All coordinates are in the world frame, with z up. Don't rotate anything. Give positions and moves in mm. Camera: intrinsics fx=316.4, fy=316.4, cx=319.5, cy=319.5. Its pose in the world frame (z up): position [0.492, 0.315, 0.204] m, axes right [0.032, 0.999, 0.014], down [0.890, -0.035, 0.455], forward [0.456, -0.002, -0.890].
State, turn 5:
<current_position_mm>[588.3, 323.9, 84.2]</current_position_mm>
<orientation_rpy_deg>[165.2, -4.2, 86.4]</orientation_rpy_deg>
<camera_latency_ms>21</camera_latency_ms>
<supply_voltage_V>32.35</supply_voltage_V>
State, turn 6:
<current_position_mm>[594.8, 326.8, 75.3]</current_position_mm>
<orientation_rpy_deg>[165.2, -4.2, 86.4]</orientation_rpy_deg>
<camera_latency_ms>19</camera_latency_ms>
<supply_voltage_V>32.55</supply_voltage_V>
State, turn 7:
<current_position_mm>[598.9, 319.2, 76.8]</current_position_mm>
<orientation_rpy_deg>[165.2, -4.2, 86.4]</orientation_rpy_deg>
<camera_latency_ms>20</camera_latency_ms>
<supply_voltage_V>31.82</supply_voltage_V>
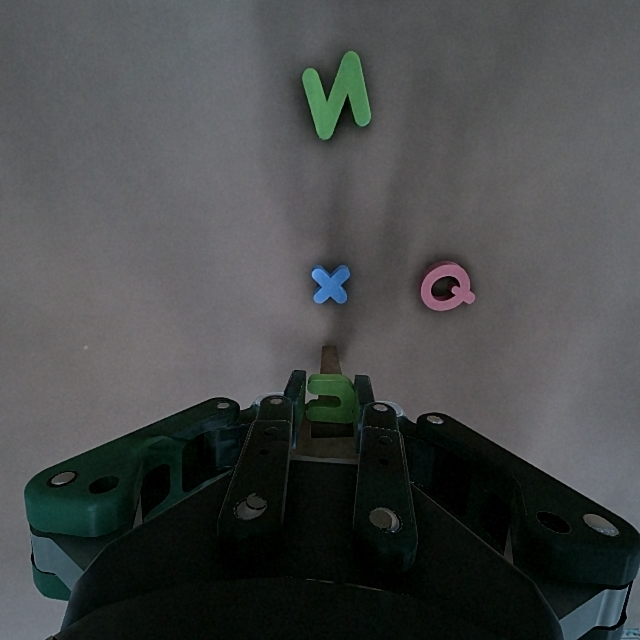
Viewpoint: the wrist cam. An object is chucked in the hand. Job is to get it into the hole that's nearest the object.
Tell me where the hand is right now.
[598.9, 319.2, 76.8]

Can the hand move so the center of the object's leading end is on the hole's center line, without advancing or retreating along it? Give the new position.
[598.9, 320.9, 80.1]
